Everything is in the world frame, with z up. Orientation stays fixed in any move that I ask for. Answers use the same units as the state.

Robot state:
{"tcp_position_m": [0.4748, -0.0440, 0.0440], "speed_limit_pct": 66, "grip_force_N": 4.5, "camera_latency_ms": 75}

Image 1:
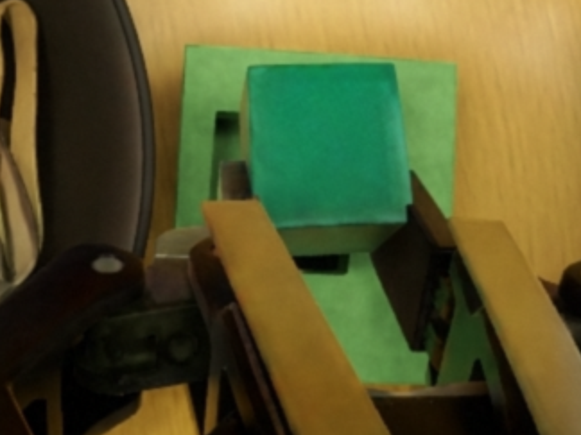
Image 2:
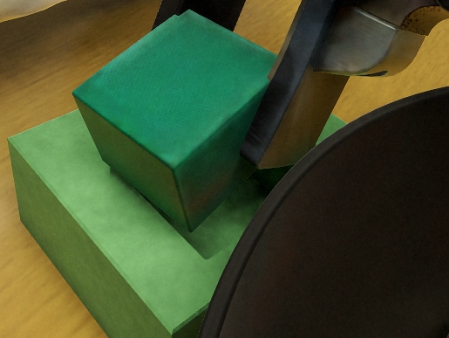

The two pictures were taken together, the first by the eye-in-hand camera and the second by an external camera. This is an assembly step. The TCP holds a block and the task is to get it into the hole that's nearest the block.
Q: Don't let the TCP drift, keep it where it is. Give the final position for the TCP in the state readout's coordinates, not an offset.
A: [0.4748, -0.0440, 0.0440]
